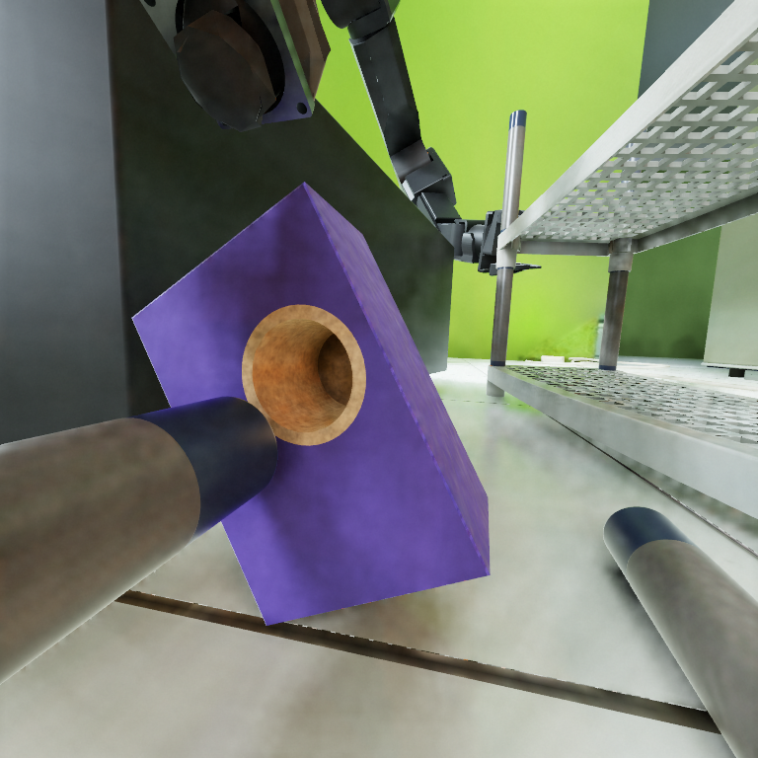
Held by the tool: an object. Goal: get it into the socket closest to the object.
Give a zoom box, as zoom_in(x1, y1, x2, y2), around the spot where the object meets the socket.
zoom_in(60, 240, 490, 670)
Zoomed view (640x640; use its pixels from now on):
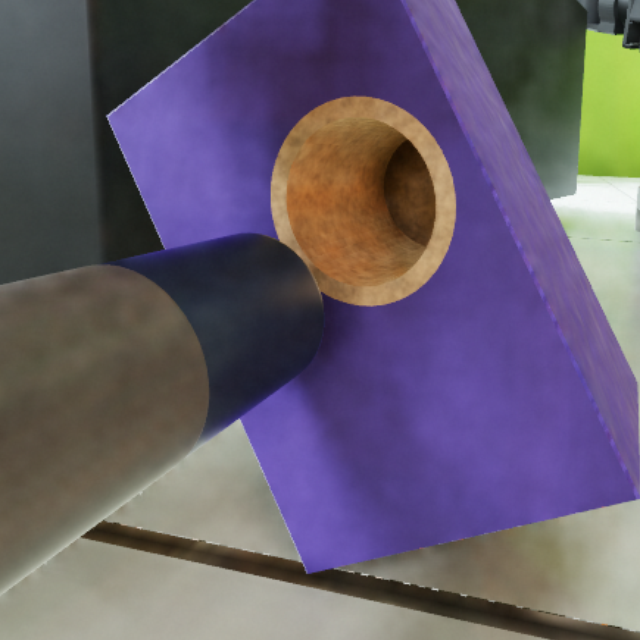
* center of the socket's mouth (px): (357, 203)
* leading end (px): (256, 308)
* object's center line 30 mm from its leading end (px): (36, 408)
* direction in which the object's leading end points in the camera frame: [0.25, -0.11, 0.96]
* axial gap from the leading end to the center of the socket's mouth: 1.23 cm
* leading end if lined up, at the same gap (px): (310, 211)
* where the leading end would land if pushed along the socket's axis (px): (307, 288)
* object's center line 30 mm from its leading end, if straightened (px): (23, 404)
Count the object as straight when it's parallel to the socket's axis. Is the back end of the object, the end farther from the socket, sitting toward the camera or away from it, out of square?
Toward the camera
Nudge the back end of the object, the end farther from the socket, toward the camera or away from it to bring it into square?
Away from it
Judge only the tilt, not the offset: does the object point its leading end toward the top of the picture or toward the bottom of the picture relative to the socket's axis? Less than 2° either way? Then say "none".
none
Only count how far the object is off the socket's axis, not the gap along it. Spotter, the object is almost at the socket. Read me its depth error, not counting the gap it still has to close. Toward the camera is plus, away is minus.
-14.7 mm
